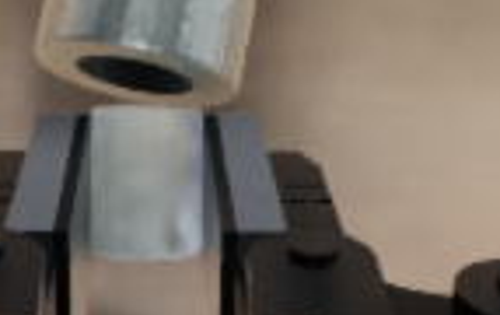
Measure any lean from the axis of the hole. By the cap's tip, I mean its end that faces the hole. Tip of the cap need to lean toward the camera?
No
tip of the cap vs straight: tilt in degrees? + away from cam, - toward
-15°
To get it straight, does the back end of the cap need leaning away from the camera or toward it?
Toward the camera
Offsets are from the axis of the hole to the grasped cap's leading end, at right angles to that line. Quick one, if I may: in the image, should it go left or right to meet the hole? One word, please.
left
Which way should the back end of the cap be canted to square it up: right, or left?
It should be canted left.
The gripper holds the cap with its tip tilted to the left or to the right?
The tip is tilted to the left.
